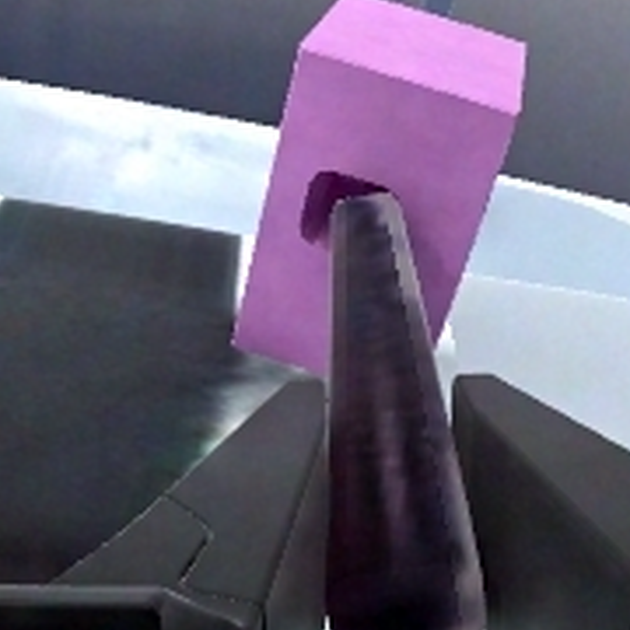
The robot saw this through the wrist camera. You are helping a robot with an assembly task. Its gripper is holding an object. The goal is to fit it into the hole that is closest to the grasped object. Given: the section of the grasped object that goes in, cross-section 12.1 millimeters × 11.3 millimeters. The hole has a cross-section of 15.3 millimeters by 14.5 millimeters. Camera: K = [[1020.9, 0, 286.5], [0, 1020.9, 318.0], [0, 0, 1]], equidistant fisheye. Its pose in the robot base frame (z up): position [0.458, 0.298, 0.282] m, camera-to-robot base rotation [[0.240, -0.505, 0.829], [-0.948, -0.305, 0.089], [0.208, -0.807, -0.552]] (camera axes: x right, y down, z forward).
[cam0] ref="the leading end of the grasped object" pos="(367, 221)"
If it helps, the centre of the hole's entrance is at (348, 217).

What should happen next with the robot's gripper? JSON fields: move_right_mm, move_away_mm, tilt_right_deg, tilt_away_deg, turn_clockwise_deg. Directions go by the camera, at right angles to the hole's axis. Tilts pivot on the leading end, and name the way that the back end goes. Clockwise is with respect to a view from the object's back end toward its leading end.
{"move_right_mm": -3.2, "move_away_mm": 2.2, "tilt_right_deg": -11, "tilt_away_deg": 5, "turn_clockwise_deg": 23}
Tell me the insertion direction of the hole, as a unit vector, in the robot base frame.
[1.00, 0.00, 0.00]
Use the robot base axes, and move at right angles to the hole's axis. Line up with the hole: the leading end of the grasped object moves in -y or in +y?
+y
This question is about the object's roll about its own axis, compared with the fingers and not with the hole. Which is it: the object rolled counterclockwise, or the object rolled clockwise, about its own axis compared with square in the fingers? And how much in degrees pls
8 degrees counterclockwise
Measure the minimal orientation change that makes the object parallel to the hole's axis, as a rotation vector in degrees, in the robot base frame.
[0, -3, -12]
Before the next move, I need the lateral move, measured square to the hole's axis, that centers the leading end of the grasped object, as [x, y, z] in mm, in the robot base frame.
[0.0, 3.4, -1.8]
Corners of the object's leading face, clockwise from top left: (331, 197), (394, 187), (403, 245), (341, 254)
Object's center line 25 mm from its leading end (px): (375, 296)
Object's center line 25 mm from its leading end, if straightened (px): (337, 296)
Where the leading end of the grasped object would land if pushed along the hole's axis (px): (371, 213)
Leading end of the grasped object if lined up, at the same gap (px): (345, 224)
